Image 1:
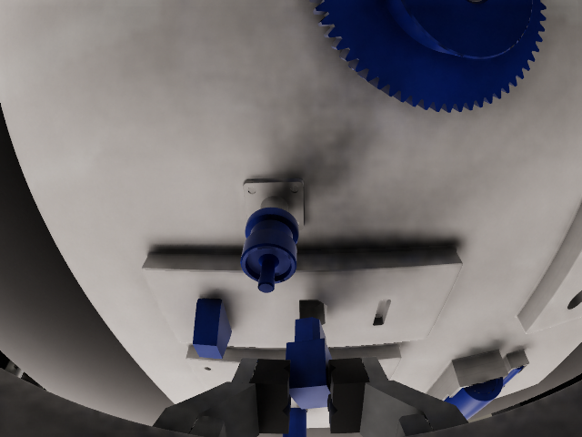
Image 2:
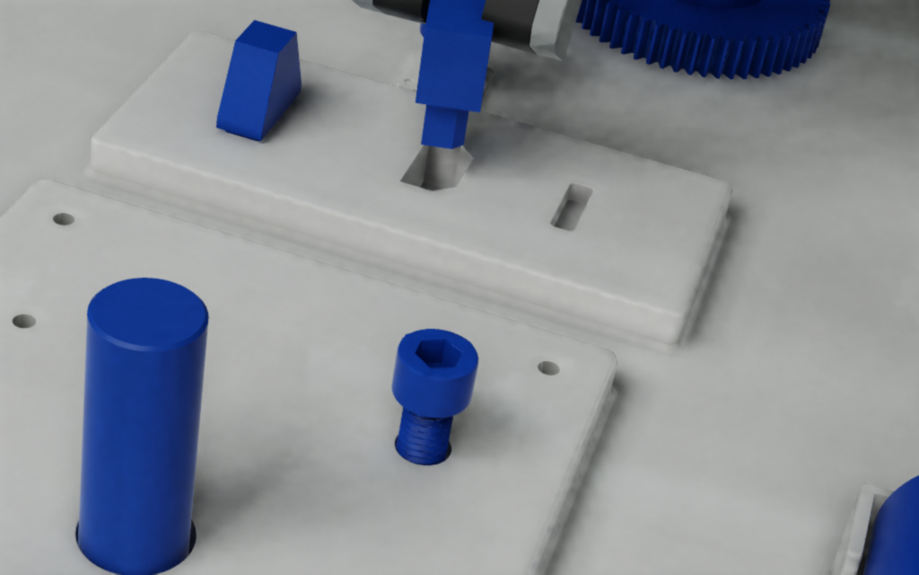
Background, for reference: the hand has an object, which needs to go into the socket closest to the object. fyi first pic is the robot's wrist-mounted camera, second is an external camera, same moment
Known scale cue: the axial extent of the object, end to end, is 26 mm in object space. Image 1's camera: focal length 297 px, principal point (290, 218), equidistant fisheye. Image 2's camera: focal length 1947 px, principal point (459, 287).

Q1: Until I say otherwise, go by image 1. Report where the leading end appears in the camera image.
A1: (311, 330)
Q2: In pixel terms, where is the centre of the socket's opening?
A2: (311, 315)
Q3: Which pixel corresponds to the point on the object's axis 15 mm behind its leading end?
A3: (312, 367)
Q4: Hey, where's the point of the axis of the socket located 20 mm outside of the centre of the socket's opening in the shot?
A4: (313, 361)
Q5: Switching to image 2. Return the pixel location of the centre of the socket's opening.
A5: (438, 163)
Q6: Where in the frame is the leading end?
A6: (445, 124)
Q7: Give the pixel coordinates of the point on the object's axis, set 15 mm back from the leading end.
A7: (455, 57)
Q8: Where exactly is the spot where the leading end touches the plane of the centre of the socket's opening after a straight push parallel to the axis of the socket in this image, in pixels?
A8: (439, 159)
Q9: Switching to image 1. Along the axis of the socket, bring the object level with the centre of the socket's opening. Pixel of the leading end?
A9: (311, 312)
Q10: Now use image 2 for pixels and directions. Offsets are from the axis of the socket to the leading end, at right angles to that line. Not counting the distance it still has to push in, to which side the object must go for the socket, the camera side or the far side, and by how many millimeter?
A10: To the camera side, 1.5 mm.
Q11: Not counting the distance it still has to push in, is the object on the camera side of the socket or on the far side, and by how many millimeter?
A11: On the far side, 1.5 mm.
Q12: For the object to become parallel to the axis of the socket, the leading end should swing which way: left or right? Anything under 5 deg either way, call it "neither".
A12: neither
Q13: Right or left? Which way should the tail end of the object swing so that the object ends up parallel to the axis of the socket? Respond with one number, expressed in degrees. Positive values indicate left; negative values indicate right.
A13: -1
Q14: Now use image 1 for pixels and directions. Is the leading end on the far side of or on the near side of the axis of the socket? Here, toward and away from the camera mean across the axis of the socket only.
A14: Near side
